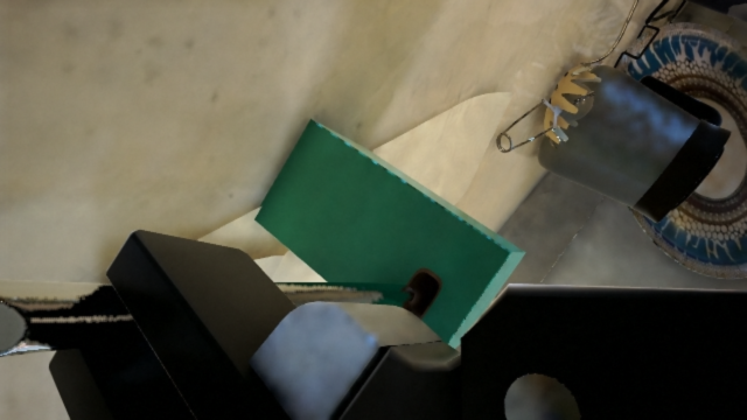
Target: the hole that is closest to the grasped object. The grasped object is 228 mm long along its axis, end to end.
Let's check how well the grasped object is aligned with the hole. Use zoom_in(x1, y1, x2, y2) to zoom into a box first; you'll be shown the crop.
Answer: zoom_in(350, 230, 470, 350)
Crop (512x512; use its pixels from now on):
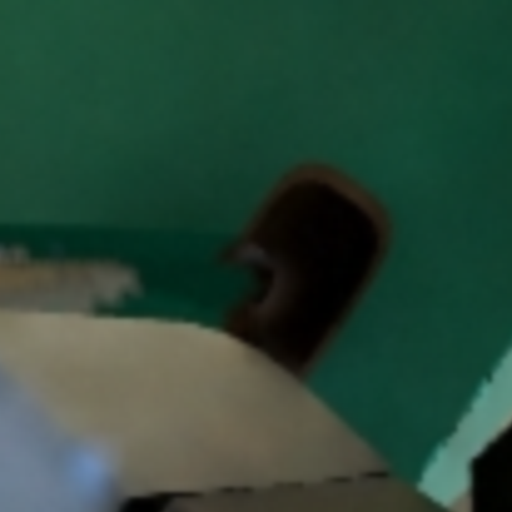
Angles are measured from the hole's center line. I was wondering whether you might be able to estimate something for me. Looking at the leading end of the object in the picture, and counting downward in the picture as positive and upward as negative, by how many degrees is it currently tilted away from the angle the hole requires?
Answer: +5°
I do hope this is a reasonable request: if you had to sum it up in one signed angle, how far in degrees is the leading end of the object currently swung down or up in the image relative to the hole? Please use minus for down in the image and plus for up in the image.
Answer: -5°
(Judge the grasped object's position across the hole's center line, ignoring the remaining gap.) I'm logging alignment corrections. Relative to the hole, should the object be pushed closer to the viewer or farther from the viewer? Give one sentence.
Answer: It should be pushed closer to the viewer.
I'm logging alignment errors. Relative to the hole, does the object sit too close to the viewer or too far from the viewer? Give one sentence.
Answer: It sits too far from the viewer.
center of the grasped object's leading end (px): [222, 318]
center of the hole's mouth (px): [283, 291]
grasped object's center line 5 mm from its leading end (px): [199, 318]
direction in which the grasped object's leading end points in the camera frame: [0.43, 0.18, 0.88]
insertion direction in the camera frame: [0.40, 0.09, 0.91]
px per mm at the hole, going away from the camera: 11.4
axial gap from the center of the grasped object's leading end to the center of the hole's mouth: 5 mm
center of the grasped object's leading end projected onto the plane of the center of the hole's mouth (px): [242, 311]
